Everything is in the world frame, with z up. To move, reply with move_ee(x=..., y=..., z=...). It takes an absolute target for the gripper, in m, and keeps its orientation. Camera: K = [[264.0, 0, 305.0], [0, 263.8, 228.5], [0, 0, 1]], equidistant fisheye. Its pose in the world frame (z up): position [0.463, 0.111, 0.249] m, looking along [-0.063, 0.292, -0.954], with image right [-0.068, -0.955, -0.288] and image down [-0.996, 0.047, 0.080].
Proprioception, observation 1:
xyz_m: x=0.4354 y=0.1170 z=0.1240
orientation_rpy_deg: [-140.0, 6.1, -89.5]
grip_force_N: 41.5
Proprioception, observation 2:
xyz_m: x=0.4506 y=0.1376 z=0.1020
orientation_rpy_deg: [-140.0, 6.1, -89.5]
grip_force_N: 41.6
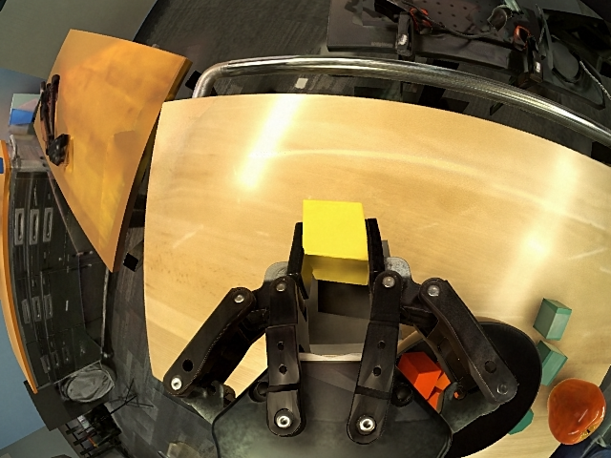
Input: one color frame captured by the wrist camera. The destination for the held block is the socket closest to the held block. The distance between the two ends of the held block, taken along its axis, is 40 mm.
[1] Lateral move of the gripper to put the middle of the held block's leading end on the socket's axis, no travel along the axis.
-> move_ee(x=0.4362, y=0.1331, z=0.1142)

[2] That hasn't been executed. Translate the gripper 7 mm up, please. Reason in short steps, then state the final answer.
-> Now at x=0.4506 y=0.1376 z=0.1020
Move by x=0.0000 y=0.0000 z=0.0070
x: 0.4506 + 0.0000 = 0.4506
y: 0.1376 + 0.0000 = 0.1376
z: 0.1020 + 0.0070 = 0.1090
Answer: move_ee(x=0.4506, y=0.1376, z=0.1090)
